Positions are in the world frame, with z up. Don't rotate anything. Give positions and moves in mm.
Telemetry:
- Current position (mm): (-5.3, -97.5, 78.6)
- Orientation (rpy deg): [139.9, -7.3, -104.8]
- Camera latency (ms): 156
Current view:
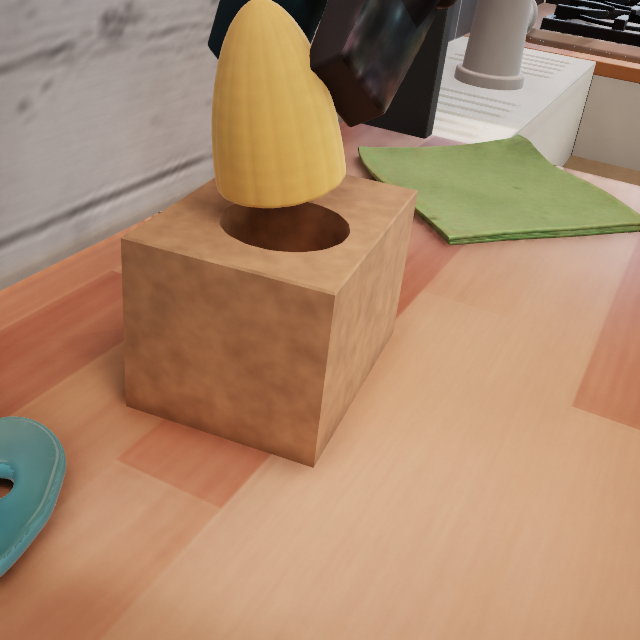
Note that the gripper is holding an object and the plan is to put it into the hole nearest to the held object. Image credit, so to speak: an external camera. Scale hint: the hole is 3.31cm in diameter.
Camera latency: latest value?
156 ms

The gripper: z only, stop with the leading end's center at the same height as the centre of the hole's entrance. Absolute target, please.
(-5.3, -97.5, 67.7)
